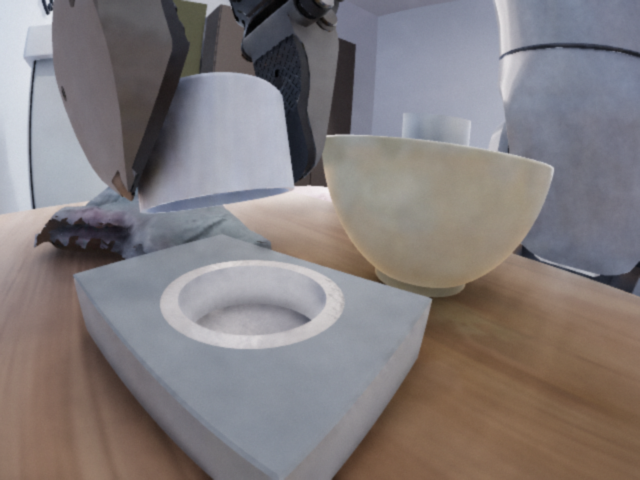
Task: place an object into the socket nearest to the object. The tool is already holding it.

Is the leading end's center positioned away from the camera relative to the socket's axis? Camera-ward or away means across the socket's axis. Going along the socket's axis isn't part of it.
no

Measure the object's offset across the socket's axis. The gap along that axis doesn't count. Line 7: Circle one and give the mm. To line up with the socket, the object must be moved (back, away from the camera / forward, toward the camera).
Back, away from the camera, 4 mm

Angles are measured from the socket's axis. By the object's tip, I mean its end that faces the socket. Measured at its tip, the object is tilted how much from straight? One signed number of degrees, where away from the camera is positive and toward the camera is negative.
-14°

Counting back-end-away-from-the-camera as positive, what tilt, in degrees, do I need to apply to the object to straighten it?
-14 degrees
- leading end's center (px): (217, 200)
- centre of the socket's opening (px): (252, 293)
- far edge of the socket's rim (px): (248, 265)
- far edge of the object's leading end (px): (223, 204)
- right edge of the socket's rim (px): (323, 289)
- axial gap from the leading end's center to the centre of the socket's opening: 26 mm
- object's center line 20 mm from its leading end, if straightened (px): (219, 114)
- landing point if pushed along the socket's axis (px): (221, 300)
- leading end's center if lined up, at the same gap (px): (251, 198)
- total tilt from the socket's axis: 16 degrees
